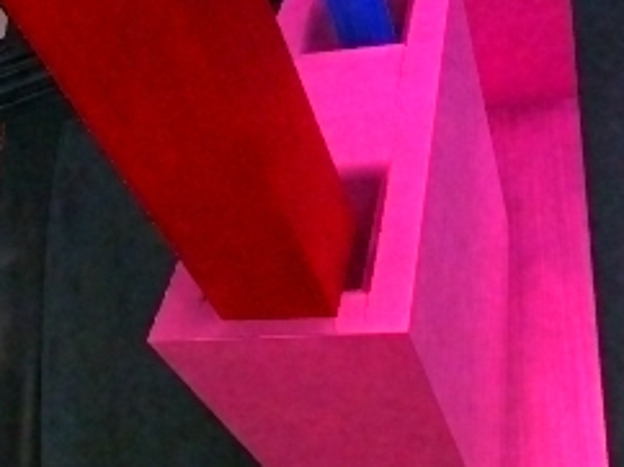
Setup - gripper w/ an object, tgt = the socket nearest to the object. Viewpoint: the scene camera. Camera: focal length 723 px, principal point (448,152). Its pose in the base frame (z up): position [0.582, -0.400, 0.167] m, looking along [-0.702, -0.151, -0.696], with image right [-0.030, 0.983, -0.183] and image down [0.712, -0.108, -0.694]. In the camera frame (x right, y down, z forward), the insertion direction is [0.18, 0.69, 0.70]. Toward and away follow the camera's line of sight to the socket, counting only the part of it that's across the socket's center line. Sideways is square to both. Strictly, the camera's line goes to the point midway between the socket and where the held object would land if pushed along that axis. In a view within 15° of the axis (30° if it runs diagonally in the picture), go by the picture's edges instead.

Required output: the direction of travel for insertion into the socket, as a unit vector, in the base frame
[0.00, 0.00, -1.00]

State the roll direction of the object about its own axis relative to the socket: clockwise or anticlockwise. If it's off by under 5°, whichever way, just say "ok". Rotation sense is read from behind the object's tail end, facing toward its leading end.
ok

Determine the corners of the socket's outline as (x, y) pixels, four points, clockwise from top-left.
(248,173), (388,162), (366,290), (203,298)

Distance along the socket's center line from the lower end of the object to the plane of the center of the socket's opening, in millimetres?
1 mm

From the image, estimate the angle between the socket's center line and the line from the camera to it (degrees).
45°

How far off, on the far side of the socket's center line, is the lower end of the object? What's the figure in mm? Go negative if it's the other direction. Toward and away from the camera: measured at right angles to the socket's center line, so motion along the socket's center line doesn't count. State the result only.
-7

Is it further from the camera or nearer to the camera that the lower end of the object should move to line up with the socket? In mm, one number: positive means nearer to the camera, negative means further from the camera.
-7

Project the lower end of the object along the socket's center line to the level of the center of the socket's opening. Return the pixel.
(295,274)

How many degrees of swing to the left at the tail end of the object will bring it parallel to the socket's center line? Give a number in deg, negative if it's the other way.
1

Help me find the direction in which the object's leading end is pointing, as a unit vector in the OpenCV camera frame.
[0.17, 0.71, 0.68]

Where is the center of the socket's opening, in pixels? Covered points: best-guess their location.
(301,226)

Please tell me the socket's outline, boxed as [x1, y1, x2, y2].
[203, 162, 388, 298]

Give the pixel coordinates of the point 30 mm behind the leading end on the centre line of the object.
(198,91)

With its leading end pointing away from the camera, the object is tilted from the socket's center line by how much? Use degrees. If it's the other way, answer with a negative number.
-1

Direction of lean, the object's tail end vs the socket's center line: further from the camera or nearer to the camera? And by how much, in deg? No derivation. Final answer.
Further, 1°

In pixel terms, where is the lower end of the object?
(292,270)

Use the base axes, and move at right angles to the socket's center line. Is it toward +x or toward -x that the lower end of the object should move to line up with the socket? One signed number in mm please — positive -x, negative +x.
8

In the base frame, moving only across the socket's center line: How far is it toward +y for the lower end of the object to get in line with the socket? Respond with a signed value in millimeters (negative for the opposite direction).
-1
